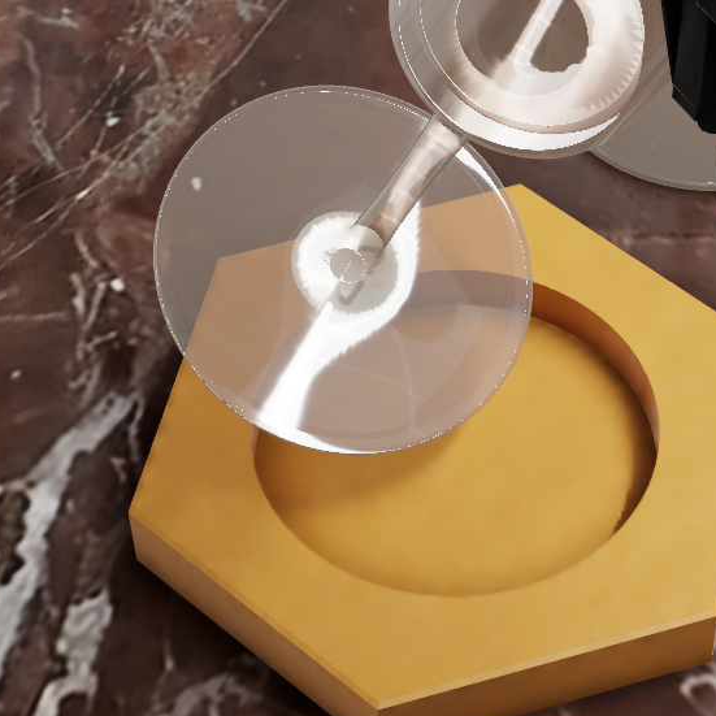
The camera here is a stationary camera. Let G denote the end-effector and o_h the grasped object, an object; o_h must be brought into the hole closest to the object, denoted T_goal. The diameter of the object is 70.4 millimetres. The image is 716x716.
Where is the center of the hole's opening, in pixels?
(454, 425)
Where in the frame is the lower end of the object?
(344, 269)
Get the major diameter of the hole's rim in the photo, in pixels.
410 px
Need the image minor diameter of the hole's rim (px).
325 px
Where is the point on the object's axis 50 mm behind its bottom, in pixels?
(421, 166)
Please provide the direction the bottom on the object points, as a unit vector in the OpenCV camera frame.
[-0.27, 0.28, 0.92]
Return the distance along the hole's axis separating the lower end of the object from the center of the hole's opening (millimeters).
19.7 mm
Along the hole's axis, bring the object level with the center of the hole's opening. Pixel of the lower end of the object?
(349, 337)
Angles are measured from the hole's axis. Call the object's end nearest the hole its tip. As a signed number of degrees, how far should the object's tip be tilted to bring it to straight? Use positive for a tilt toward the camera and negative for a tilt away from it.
+21°
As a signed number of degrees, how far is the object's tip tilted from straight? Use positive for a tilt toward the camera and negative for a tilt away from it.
-21°
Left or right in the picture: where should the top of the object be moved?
Left
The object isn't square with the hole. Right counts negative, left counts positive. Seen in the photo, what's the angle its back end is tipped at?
-16°
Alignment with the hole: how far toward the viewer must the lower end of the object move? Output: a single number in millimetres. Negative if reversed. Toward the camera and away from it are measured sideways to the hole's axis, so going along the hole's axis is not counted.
21.5
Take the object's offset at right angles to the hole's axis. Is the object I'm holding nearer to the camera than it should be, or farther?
It's farther than it should be.
